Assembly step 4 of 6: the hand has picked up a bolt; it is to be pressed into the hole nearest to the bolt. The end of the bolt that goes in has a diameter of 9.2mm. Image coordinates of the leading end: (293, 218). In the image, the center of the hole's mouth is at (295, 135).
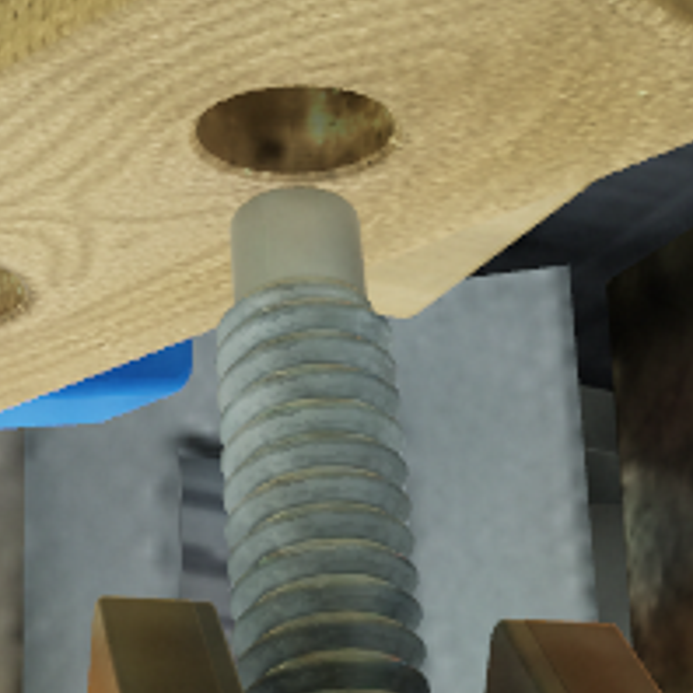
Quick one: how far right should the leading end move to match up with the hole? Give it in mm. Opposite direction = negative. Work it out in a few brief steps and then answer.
Leading end at (293, 218), hole at (295, 135)
Gap along the axis ≈ 7.1 mm
Pushed straight in, it lands at (290, 123)
Its miss has a component of 3.8 px left
Scale that way ≈ 15.2 px/mm
Offset = 3.8 / 15.2 = 0.2 mm
So: 0.2
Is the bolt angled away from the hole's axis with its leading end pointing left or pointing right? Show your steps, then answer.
Leading end at (293, 218)
30 mm back along its center line: (326, 632)
If it were straight, that would be at (305, 659)
The difference has a component of 21.9 px right
At about 16.93 px/mm, that's 21.9 / 16.93 = 1.3 mm
Its rear end leans asin(1.3 / 30) = 2° that way, so its leading end points left
So: Left
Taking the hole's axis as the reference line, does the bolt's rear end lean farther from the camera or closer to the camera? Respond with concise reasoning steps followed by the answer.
If it were straight, the bolt would be seen about 64° from end-on
It's seen about 56° from end-on
Its rear end leans 64 - 56 = 8° closer to the camera, so its leading end points farther from the camera
So: Closer
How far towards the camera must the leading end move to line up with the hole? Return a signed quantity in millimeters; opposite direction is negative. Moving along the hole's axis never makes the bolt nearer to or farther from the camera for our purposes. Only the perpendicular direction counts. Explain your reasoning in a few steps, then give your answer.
Leading end at (293, 218), hole at (295, 135)
Gap along the axis ≈ 7.1 mm
Pushed straight in, it lands at (290, 123)
Its miss has a component of 12.6 px closer to the camera
Scale that way ≈ 6.98 px/mm
Offset = 12.6 / 6.98 = 1.8 mm
So: -1.8
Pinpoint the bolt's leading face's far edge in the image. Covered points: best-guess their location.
(294, 254)
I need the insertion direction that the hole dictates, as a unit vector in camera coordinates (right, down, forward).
[0.07, -0.89, 0.45]
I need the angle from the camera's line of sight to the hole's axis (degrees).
62°
